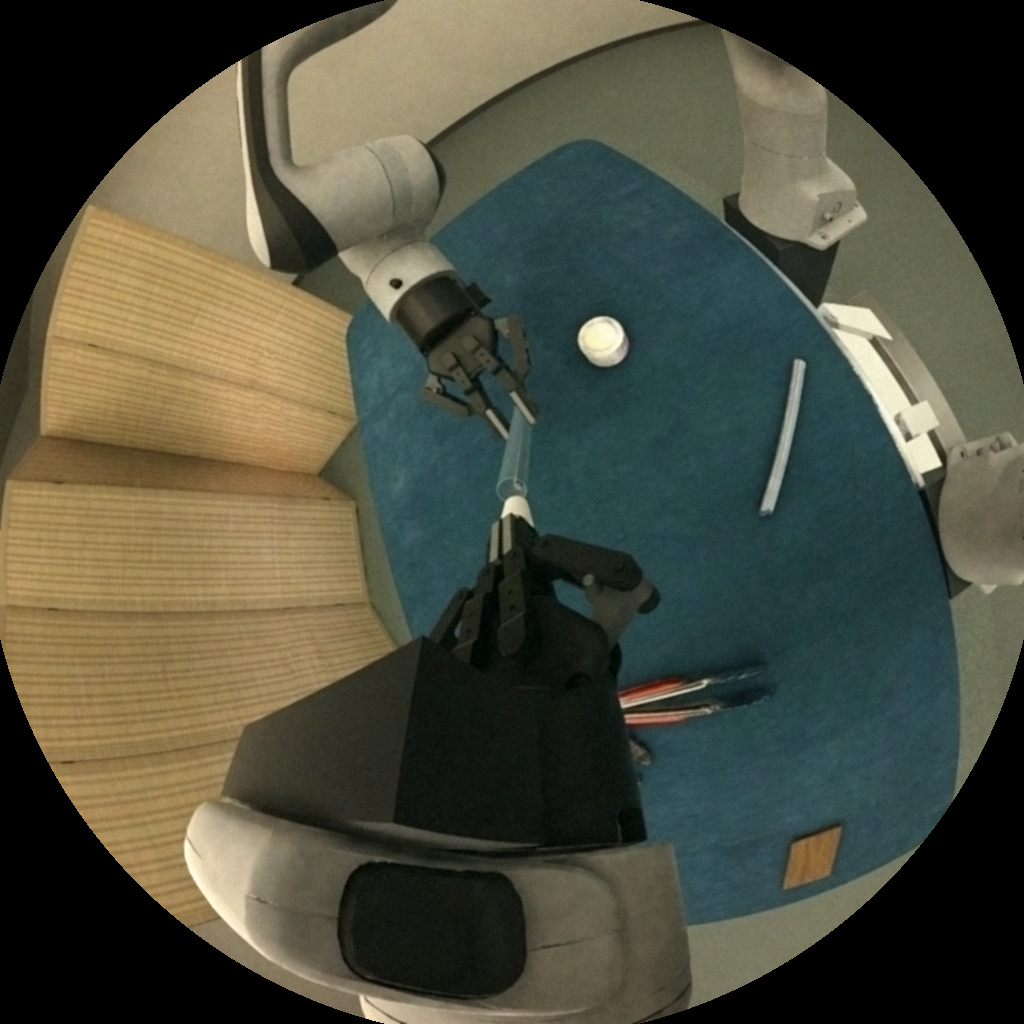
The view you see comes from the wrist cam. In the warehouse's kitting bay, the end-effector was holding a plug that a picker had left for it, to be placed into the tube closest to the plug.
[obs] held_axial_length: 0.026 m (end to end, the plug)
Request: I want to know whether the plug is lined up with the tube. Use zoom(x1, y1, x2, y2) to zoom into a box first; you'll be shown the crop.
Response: zoom(470, 450, 570, 550)
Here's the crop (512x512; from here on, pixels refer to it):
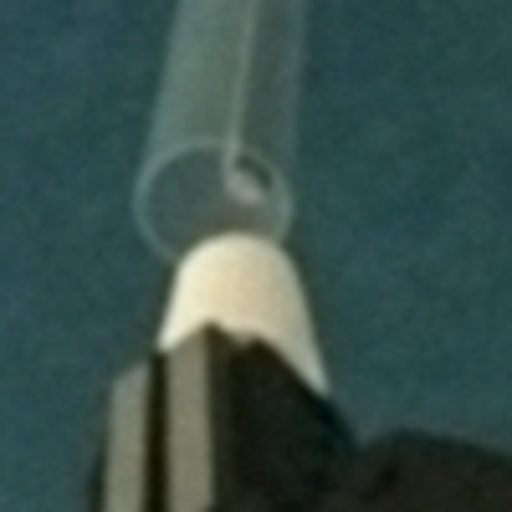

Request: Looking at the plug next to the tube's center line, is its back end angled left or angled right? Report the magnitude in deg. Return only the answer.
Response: right, 4°

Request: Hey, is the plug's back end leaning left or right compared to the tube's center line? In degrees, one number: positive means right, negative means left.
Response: 4

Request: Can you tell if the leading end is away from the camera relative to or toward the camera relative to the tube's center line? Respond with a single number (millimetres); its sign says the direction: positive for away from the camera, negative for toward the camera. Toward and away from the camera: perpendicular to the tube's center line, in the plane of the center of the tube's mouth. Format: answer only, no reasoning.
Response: 3.3

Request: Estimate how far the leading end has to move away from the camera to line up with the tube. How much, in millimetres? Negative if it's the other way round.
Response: -3.3
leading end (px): [238, 284]
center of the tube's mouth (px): [213, 209]
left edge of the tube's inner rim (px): [144, 199]
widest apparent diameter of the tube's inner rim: 138 px
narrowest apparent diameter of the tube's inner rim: 118 px
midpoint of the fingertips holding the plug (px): [221, 431]
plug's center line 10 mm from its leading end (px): [238, 326]
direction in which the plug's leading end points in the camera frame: [0.01, -0.54, 0.84]
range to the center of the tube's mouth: 25.2 cm
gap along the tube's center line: 12.6 mm
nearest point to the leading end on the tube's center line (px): [205, 257]
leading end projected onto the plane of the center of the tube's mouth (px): [244, 234]
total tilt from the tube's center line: 4°
